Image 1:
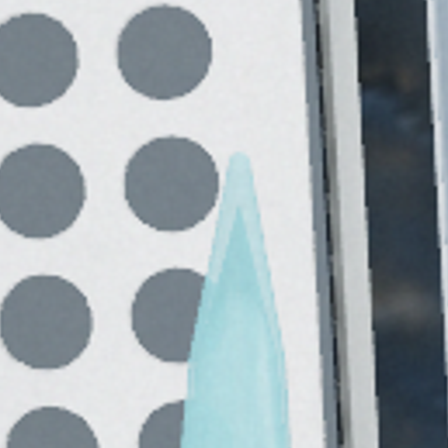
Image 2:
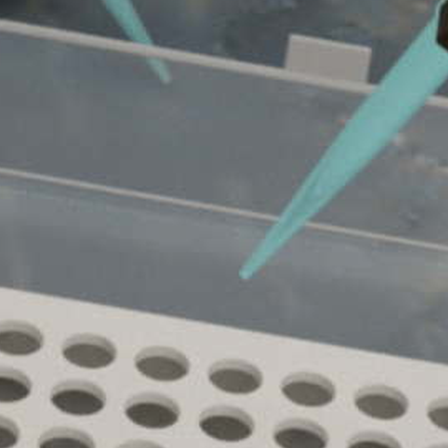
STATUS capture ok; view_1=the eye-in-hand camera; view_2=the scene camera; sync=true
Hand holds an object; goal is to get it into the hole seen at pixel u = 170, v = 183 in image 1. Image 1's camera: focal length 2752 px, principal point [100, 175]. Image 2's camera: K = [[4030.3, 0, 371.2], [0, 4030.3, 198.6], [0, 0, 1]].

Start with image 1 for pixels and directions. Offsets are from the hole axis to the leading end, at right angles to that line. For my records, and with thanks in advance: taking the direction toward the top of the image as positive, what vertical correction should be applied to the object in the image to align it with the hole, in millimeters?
-1.5 mm

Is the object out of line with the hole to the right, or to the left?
right

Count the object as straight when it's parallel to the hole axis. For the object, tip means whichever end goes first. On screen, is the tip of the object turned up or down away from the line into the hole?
up

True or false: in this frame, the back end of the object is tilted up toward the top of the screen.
False

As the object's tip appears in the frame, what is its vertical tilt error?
Tip tilted up
